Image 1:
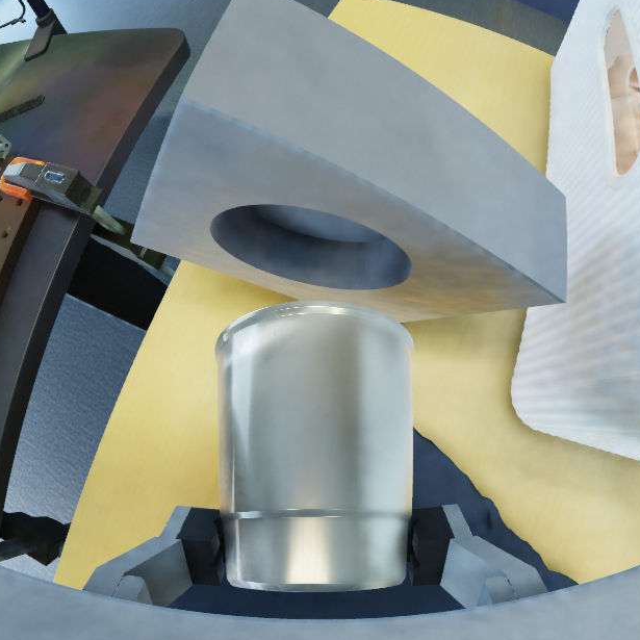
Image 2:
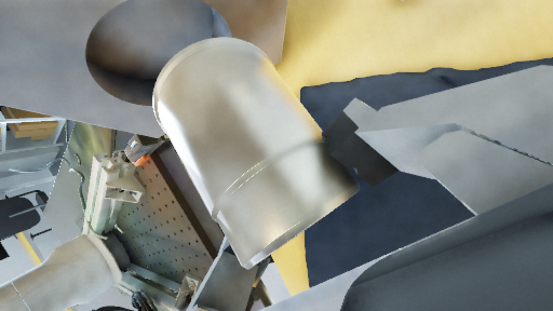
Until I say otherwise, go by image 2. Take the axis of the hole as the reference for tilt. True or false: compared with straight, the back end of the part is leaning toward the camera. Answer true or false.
true
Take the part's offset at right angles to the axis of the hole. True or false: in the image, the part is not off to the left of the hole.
True
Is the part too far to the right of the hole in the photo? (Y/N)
Y
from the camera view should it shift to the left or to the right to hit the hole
to the left
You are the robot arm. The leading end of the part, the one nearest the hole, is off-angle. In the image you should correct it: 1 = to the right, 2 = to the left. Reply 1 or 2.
2
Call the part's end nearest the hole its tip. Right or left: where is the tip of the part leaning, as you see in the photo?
right
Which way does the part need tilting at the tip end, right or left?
Left
